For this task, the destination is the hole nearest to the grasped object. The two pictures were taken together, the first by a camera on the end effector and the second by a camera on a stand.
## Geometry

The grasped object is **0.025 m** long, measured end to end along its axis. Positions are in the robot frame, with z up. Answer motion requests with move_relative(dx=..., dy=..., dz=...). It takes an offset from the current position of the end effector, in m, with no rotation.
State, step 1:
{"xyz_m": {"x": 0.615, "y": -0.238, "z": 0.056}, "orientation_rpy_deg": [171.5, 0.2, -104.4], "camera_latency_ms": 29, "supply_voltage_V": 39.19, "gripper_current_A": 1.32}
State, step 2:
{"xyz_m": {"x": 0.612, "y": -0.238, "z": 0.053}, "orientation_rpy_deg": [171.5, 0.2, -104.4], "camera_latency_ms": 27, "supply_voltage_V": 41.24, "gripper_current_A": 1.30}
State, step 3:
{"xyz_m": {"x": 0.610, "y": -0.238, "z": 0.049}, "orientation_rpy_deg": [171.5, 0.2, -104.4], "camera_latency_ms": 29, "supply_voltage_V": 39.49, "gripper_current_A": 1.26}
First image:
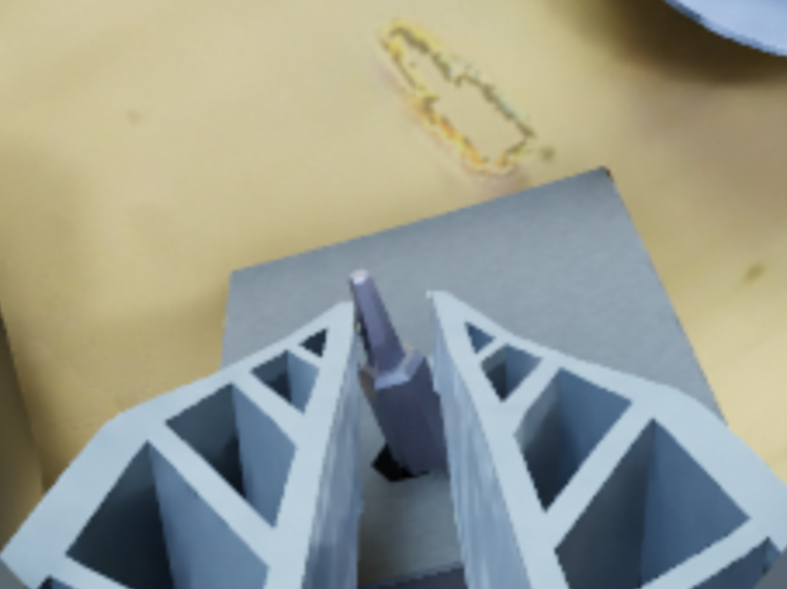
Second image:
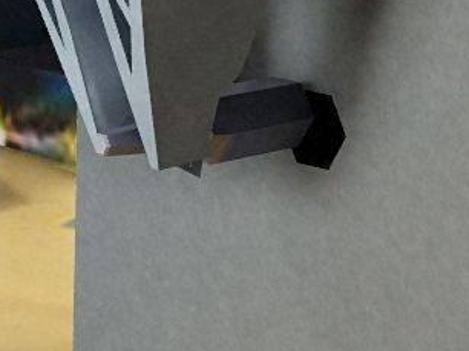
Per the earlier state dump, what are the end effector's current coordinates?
{"x": 0.610, "y": -0.238, "z": 0.049}
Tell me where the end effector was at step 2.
{"x": 0.612, "y": -0.238, "z": 0.053}
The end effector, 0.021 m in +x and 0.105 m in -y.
move_relative(dx=0.021, dy=-0.105, dz=0.000)
